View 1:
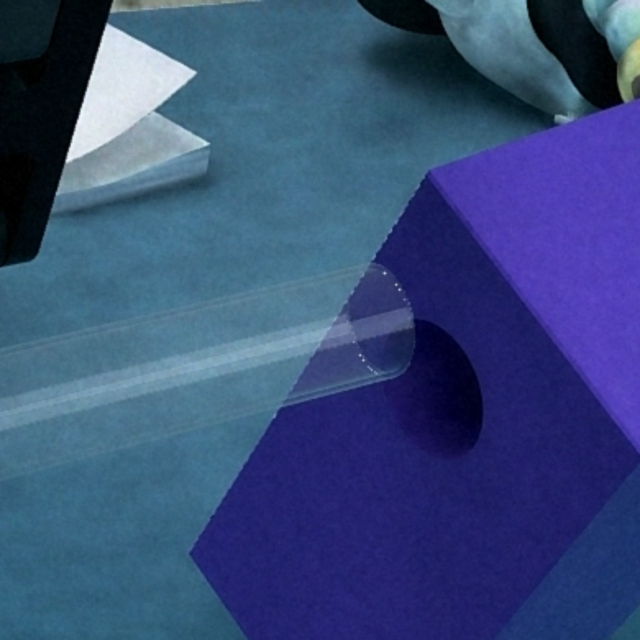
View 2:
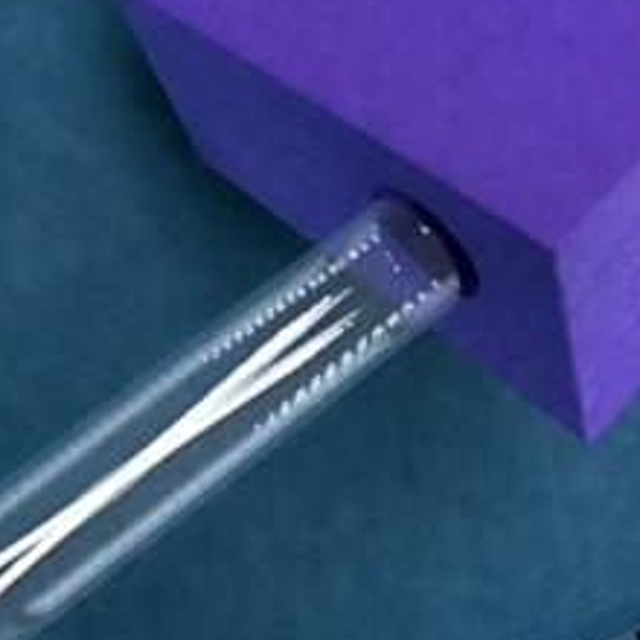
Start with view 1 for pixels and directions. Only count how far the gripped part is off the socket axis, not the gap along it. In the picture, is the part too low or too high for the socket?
It's too high in the picture.

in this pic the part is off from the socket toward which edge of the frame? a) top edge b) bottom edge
a

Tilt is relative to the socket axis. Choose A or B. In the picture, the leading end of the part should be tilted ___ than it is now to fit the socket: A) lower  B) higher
B

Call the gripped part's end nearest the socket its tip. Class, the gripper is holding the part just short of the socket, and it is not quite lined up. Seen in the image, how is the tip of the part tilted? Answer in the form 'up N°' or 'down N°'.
down 6°

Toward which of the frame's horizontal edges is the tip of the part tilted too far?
Toward the bottom edge

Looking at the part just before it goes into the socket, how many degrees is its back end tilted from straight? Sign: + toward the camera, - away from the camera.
-4°

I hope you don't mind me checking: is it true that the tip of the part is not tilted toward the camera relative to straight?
No
